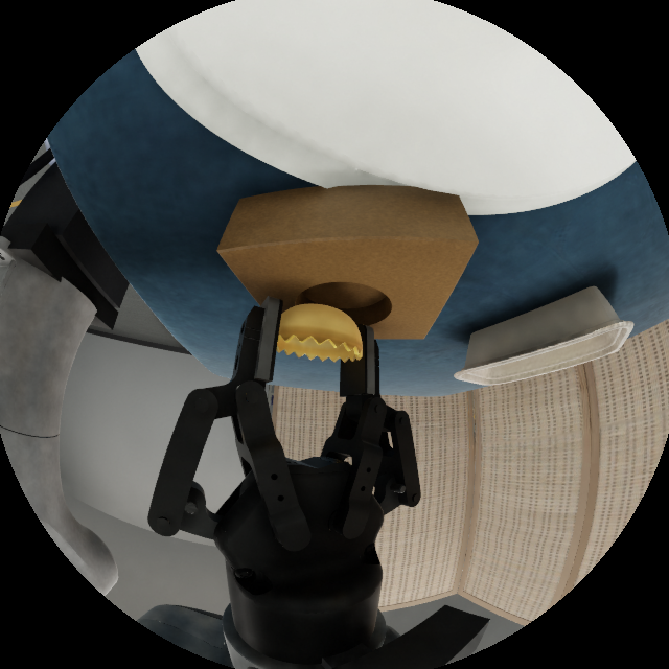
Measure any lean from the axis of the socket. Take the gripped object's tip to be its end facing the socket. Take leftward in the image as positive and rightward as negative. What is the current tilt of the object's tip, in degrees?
-3°
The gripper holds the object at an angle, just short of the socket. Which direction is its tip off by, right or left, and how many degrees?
Right, 3 degrees
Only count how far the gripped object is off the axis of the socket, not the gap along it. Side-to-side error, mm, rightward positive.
-12.0 mm
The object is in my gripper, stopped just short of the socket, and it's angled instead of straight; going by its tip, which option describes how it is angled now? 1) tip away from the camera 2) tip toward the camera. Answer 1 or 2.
2
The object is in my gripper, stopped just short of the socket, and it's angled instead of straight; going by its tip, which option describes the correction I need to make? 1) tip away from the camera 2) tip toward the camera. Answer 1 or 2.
1
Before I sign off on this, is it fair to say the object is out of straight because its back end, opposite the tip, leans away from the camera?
Yes
